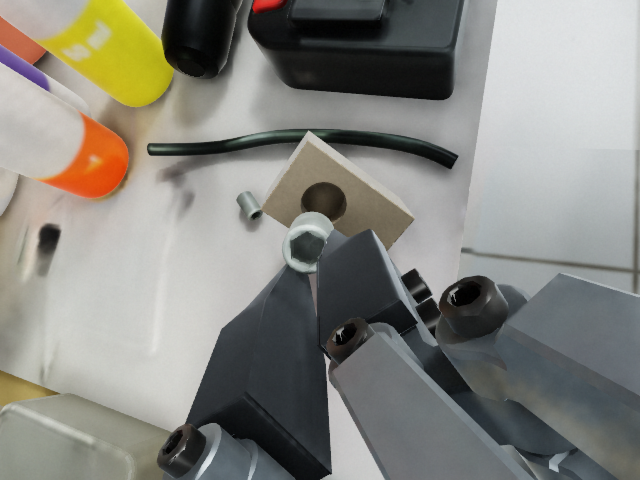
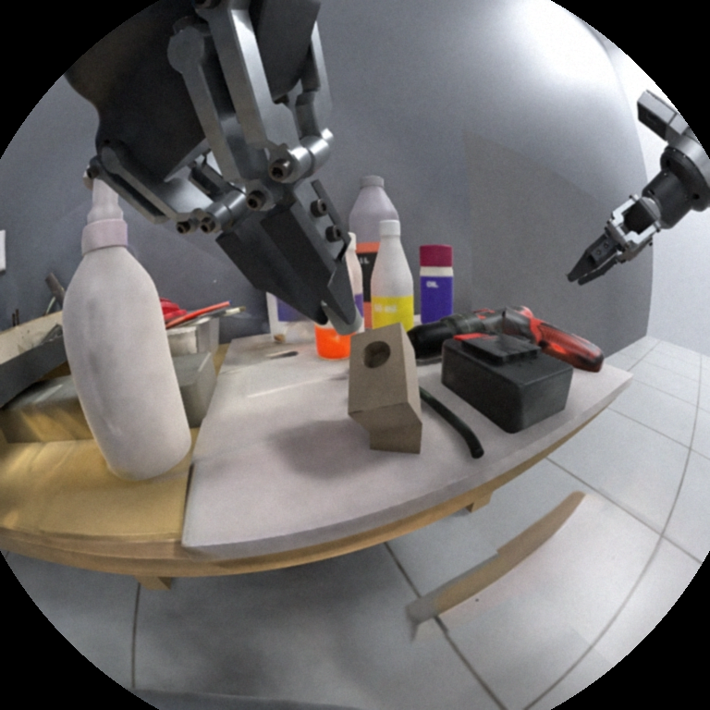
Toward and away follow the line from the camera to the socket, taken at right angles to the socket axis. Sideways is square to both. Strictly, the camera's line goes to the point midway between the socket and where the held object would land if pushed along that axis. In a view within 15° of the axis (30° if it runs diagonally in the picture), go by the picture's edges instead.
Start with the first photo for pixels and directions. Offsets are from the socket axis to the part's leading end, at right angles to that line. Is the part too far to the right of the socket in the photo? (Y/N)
N

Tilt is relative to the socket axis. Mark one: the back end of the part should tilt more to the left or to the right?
right

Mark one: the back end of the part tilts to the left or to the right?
left

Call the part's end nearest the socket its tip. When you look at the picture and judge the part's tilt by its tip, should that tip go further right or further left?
The tip should go further left.

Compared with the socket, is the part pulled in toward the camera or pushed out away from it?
Pushed out

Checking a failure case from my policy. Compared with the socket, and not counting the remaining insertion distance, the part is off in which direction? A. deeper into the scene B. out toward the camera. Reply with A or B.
A

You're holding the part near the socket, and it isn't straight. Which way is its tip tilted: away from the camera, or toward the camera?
away

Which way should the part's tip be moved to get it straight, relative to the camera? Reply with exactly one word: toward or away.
toward
